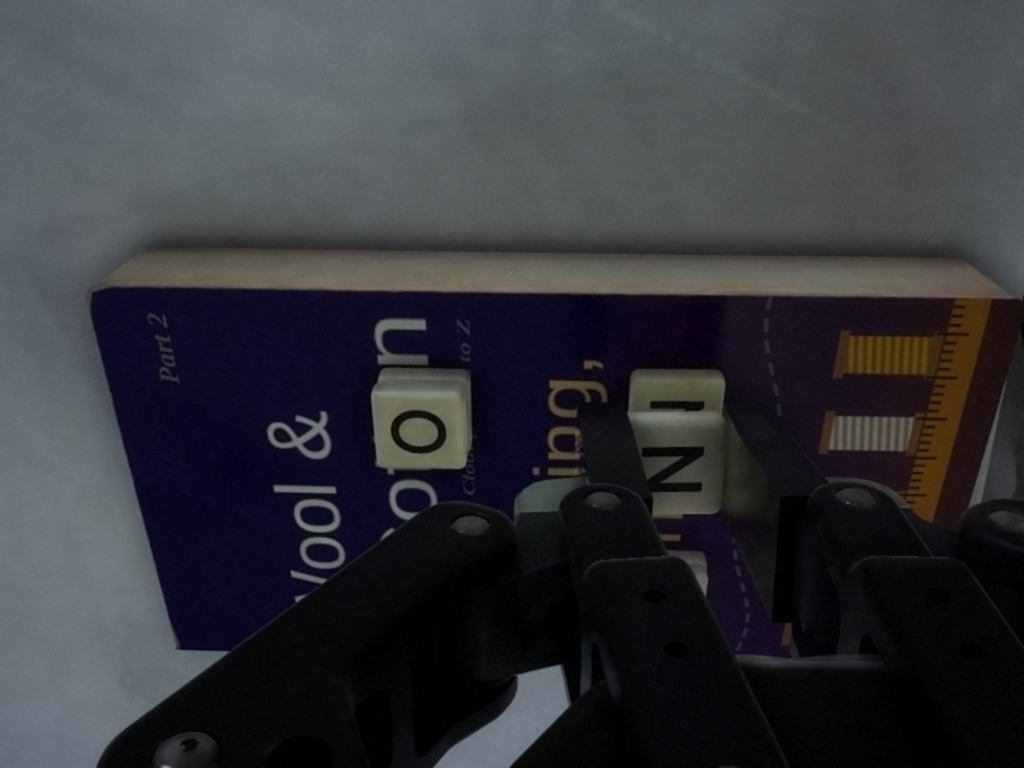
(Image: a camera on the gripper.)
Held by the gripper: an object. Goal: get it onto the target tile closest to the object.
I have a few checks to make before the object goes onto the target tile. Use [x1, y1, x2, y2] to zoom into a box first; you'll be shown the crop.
[510, 310, 760, 560]
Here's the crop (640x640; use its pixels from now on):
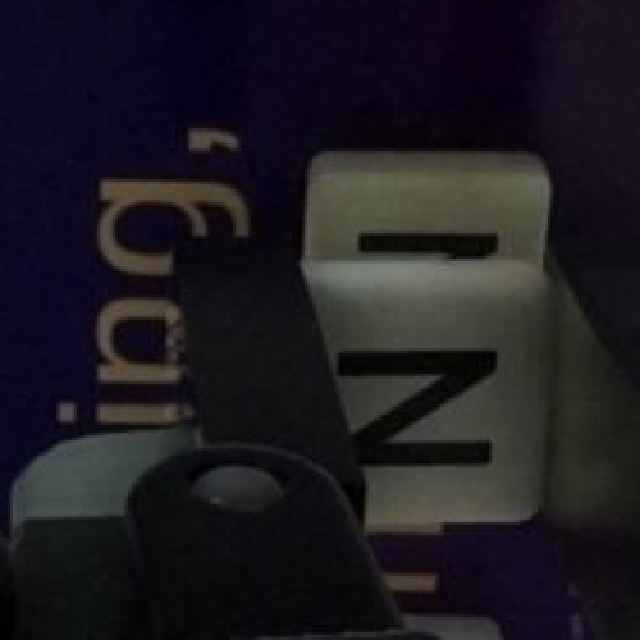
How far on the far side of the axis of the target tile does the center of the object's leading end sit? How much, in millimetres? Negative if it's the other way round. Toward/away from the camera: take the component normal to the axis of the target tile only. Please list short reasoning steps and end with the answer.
Leading end at (405, 381), target tile at (424, 278)
Gap along the axis ≈ 22.7 mm
Pushed straight on, it lands at (376, 221)
Its miss has a component of 64.9 px towards the camera
Scale that way ≈ 10.48 px/mm
Offset = 64.9 / 10.48 = 6.2 mm
Answer: -6.2
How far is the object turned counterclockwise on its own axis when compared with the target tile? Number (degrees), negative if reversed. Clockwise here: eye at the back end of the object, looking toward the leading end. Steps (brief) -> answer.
Across its leading end, its midline runs from (272, 383) to (538, 379)
Matched to the target tile, that would run from (272, 382) to (538, 380)
So it's rolled about 0°
Answer: 0
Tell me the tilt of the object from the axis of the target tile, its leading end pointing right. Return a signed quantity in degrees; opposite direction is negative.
-4
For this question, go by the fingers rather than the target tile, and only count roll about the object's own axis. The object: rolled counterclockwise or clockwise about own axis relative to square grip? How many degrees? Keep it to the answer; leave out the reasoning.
counterclockwise, 1 degree
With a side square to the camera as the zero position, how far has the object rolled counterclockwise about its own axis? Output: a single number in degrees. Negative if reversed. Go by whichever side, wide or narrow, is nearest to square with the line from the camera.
-20
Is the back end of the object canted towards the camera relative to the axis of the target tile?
yes
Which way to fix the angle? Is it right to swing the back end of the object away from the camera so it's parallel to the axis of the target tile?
yes
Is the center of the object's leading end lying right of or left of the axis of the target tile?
left
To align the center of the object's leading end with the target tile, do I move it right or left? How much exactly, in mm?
right, 2.9 mm
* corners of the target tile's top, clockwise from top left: (311, 174), (556, 176), (533, 378), (299, 375)
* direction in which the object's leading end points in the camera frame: [0.00, -0.35, 0.94]
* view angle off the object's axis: 26 degrees
